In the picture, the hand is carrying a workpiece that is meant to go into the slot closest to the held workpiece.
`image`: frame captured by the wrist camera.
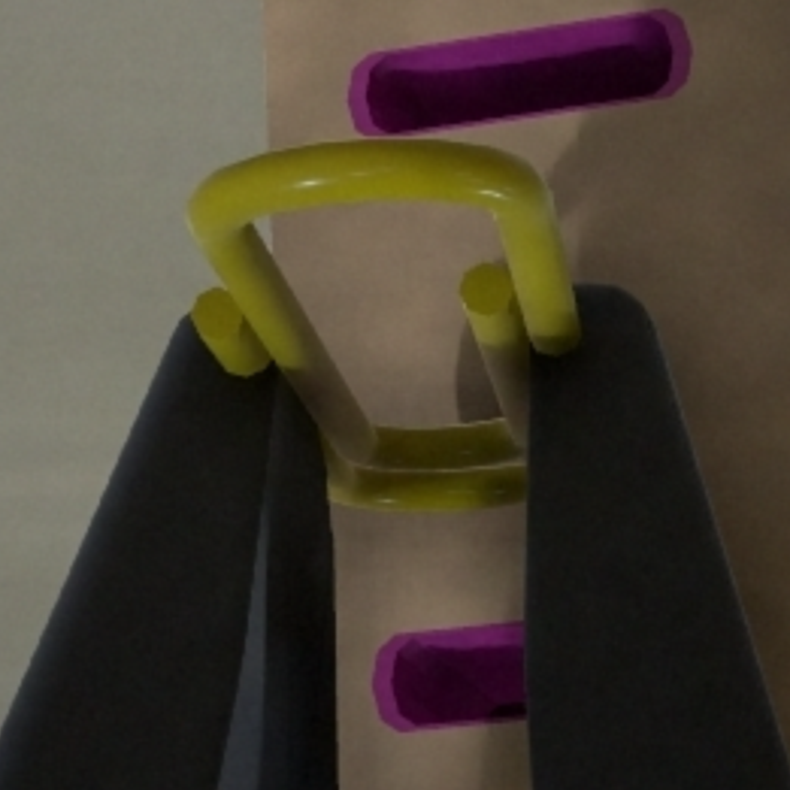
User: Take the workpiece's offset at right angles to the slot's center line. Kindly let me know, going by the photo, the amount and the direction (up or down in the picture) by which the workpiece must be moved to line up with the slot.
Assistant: Down, 6.6 mm

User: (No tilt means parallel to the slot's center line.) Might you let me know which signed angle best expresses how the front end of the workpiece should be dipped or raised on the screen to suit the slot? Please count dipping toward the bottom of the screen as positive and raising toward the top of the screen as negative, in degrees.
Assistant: +6°

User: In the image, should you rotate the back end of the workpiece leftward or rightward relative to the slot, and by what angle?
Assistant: Leftward, 10°

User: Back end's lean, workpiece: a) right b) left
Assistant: a

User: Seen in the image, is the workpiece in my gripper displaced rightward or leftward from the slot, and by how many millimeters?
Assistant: Leftward, 2.6 mm

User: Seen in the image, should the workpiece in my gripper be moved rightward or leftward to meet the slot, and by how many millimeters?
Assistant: Rightward, 2.6 mm

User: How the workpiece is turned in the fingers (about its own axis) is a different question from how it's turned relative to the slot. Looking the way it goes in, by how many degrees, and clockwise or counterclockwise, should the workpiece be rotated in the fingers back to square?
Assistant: It should be rotated 2° clockwise back to square.

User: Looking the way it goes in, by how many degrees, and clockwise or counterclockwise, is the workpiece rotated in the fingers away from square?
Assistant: It's rotated 2° counterclockwise away from square.
